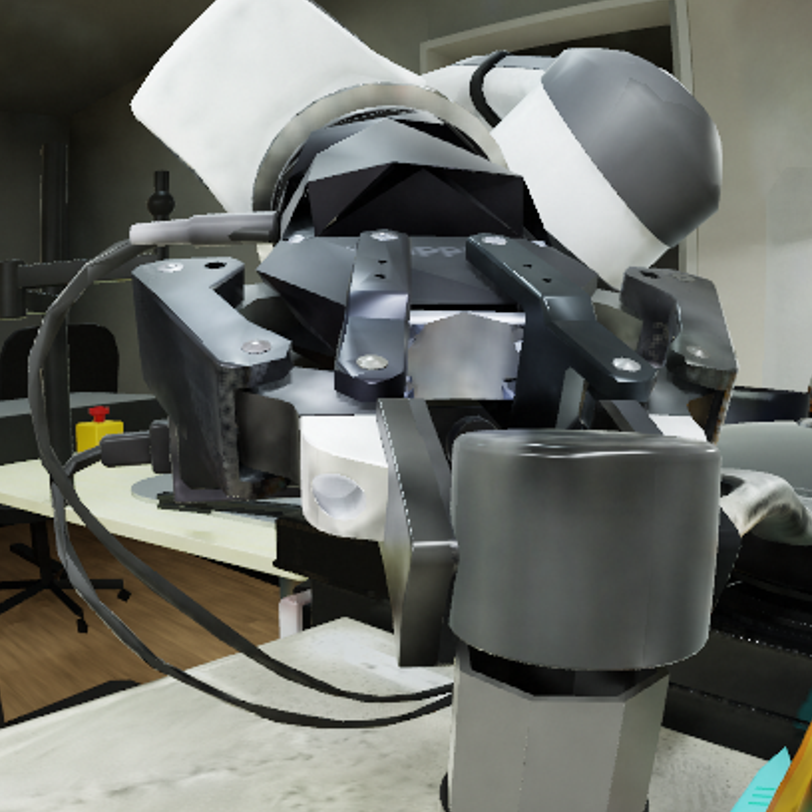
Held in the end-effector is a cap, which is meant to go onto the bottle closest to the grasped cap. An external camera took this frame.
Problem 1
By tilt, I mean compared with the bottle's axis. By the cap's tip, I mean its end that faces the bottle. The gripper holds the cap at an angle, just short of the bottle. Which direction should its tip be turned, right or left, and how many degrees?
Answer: Left, 2 degrees
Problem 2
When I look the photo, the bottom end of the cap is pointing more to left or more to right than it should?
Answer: right
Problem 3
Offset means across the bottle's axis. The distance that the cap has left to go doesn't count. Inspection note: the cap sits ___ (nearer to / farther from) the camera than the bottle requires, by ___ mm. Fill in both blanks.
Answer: Farther from, 1.6 mm
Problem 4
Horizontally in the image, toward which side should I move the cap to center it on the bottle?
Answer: The left.
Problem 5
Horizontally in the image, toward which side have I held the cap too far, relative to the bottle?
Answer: The right.
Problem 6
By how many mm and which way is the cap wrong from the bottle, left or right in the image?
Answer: 1.9 mm right
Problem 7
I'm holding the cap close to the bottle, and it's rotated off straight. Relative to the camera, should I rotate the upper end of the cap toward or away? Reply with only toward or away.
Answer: toward
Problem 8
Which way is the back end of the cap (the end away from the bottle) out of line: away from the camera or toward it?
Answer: Away from the camera
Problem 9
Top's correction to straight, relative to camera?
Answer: 3° toward the camera.
